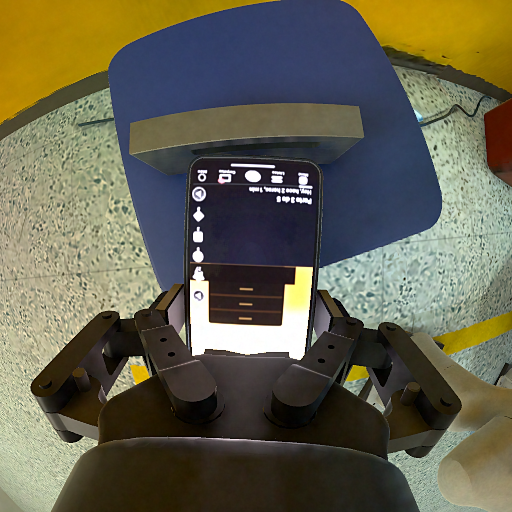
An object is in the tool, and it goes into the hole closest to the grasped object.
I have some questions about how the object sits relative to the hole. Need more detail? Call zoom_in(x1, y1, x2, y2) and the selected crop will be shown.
zoom_in(110, 110, 390, 390)
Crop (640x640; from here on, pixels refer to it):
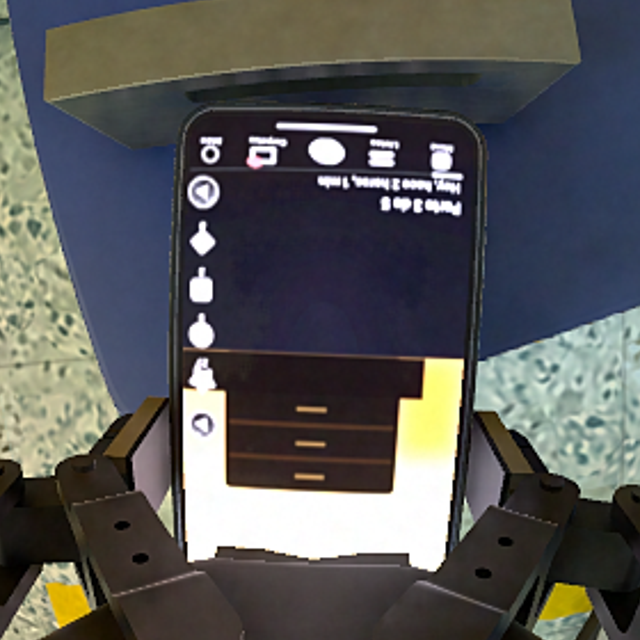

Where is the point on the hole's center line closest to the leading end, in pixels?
(335, 111)

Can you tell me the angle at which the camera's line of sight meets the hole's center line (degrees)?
72 deg

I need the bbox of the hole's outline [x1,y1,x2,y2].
[181, 73, 484, 103]

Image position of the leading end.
(333, 106)

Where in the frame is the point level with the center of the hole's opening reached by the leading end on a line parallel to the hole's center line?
(331, 77)

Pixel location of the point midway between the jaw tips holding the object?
(320, 434)

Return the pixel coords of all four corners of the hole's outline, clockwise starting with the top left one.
(181, 92), (484, 73), (474, 86), (191, 103)

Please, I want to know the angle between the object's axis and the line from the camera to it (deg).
74 deg

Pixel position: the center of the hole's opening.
(333, 83)

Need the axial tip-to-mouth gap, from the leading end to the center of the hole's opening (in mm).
7.7 mm

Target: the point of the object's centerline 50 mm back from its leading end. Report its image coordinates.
(325, 306)

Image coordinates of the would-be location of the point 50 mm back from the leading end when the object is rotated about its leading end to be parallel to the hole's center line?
(348, 305)

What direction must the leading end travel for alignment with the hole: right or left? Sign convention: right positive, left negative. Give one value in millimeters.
+0.3

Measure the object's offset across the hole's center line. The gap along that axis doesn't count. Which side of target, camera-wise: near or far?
Near.

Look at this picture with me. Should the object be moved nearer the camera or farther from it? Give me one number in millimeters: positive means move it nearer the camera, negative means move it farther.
-5.6 mm

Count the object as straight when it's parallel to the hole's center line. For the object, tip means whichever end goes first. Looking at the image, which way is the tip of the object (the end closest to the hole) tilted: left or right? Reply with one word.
right
